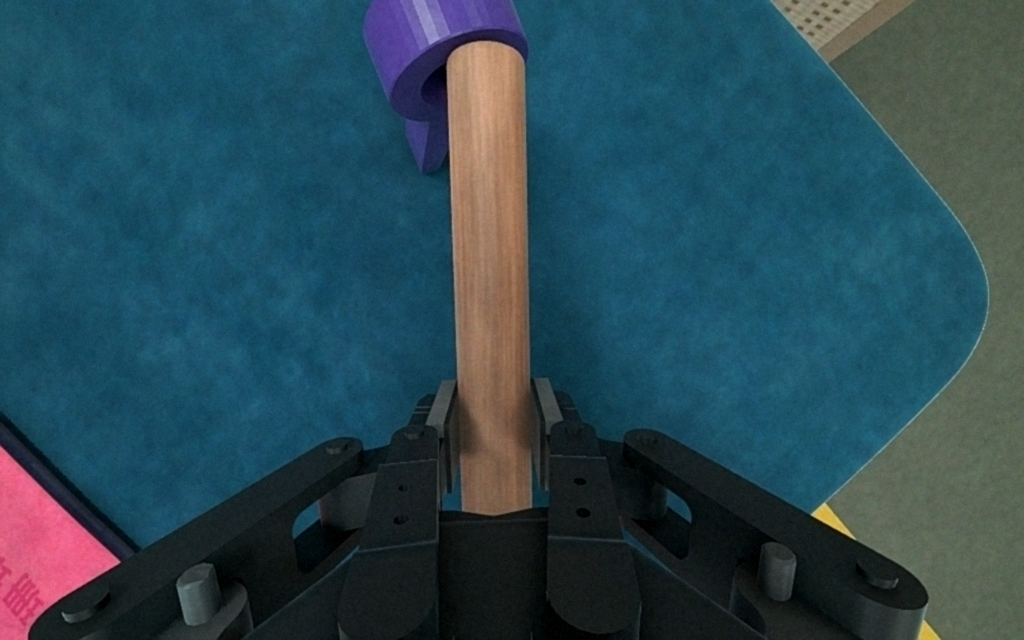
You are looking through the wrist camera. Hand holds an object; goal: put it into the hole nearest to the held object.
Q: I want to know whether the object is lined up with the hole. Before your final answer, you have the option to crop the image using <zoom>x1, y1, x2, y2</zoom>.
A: <zoom>270, 0, 700, 430</zoom>
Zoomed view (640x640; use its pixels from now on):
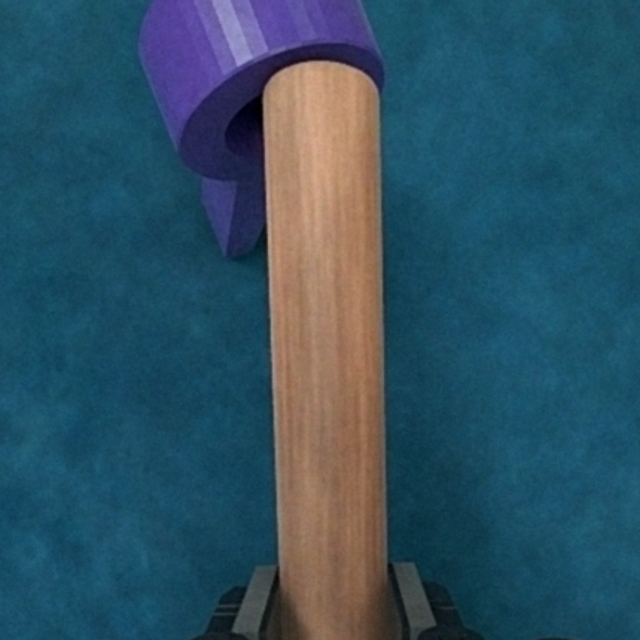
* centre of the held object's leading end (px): (321, 87)
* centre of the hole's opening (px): (283, 121)
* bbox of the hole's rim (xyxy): [224, 78, 342, 158]
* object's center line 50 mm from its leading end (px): (327, 324)
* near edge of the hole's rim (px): (268, 89)
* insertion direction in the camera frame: [-0.37, -0.93, -0.06]
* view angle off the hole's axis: 63.8°
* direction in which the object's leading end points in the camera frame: [-0.02, -0.99, -0.10]
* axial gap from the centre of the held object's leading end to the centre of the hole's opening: 4.8 mm
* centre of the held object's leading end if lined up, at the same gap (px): (291, 140)
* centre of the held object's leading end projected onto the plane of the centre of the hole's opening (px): (312, 65)
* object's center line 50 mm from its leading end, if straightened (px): (405, 307)
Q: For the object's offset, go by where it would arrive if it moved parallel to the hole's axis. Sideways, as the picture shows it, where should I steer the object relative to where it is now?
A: Further left
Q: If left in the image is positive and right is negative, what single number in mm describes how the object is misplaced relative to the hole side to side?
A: -10.6 mm
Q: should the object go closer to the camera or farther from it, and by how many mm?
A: farther from the camera, 16.2 mm
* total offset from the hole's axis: 19.4 mm
